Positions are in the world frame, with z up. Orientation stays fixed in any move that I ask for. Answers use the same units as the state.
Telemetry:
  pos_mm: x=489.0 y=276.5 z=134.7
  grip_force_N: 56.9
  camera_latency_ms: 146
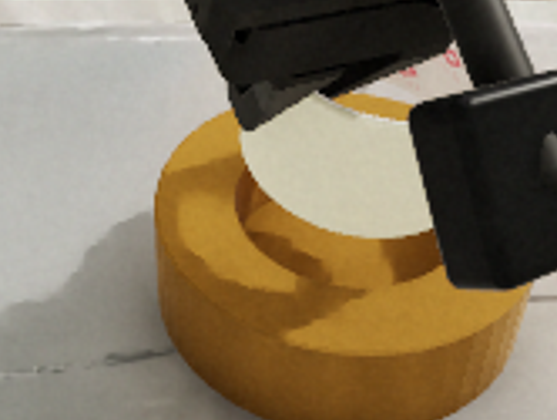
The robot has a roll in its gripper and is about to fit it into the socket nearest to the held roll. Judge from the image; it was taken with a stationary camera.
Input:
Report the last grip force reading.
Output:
56.9 N

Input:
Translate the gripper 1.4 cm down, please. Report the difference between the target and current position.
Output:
x=0.0 y=0.0 z=-14.0
